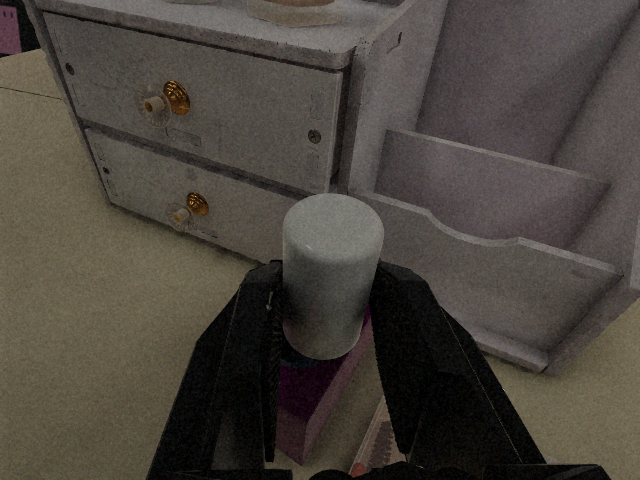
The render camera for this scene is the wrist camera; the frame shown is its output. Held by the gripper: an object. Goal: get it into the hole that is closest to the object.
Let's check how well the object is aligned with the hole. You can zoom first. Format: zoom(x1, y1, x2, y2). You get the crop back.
zoom(140, 130, 460, 450)
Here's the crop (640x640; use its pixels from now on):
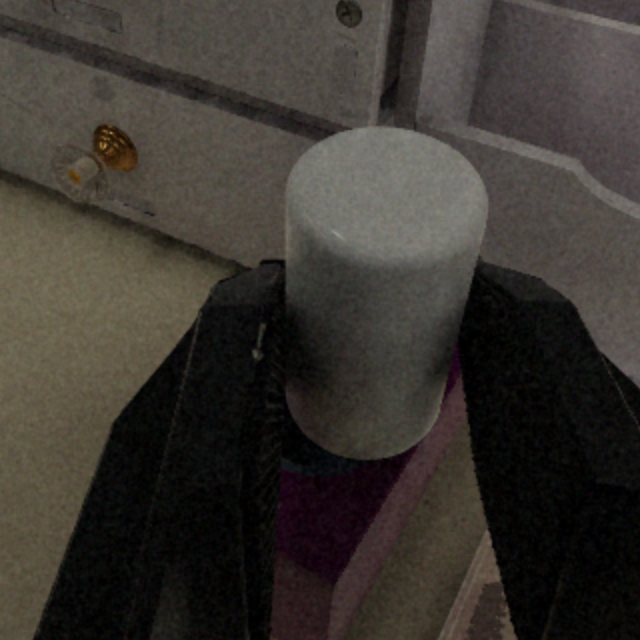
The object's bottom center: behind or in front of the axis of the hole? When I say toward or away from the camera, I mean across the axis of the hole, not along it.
in front
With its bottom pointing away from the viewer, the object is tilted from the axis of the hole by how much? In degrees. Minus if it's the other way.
3
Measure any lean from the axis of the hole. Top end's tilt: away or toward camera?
toward
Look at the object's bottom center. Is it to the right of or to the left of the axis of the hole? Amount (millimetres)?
right, 6.9 mm
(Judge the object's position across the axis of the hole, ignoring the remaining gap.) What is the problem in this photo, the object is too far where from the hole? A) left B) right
B
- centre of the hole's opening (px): [321, 401]
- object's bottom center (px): [363, 387]
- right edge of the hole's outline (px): [391, 407]
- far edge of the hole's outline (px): [327, 345]
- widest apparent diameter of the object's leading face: 156 px
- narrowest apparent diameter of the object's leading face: 135 px
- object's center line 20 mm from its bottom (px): [373, 306]
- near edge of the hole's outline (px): [313, 466]
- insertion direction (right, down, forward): [-0.07, 0.75, 0.66]
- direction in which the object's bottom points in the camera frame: [-0.06, 0.71, 0.70]
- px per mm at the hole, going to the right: 5.6
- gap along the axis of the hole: 16.4 mm
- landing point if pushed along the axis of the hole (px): [356, 444]
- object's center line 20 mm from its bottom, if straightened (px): [374, 300]
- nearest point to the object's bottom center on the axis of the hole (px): [324, 343]
